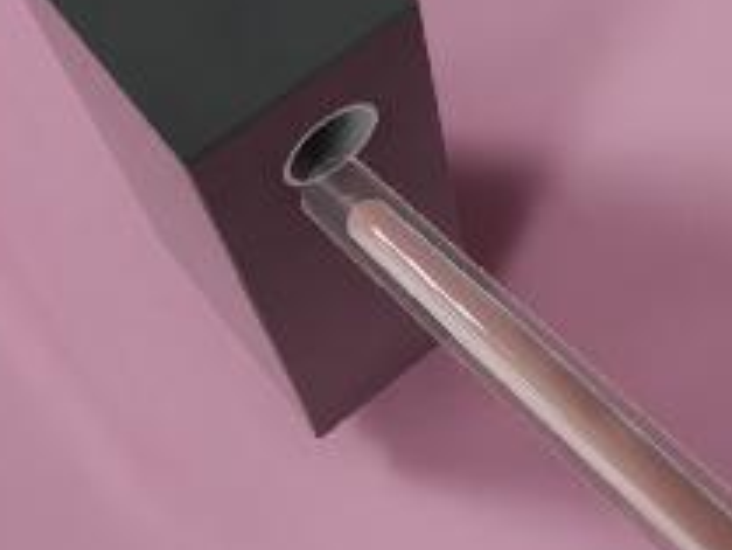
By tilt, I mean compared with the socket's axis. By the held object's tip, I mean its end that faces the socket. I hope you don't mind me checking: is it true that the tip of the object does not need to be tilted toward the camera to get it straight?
No

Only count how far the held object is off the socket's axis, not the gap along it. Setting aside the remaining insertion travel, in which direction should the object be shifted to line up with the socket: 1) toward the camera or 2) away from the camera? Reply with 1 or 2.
2

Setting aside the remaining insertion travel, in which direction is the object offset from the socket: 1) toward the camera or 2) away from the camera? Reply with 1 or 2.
1

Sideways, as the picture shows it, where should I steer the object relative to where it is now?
Further right

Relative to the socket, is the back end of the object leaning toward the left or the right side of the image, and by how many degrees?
Toward the right side, 6 degrees

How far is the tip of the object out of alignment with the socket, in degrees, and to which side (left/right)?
6 degrees, left
